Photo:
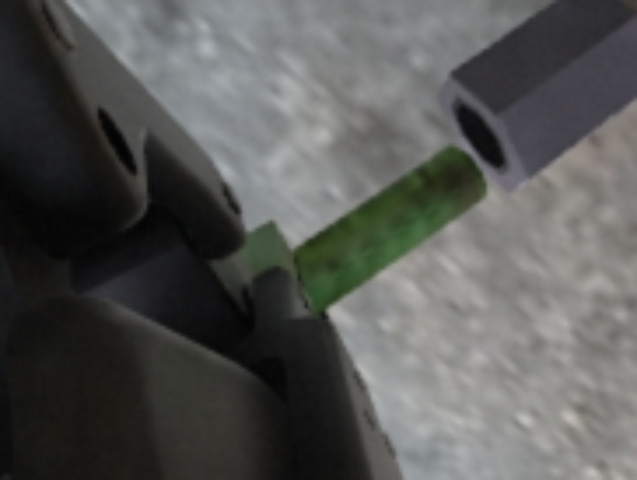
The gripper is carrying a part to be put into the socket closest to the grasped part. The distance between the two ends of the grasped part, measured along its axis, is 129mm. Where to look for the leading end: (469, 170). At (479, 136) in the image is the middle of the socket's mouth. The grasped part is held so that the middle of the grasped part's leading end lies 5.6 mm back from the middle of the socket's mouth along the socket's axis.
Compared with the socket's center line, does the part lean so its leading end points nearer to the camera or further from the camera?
Further
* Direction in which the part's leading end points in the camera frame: [0.82, -0.52, 0.24]
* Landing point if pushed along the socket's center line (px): (492, 154)
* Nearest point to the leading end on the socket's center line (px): (457, 152)
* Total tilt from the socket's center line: 6 degrees
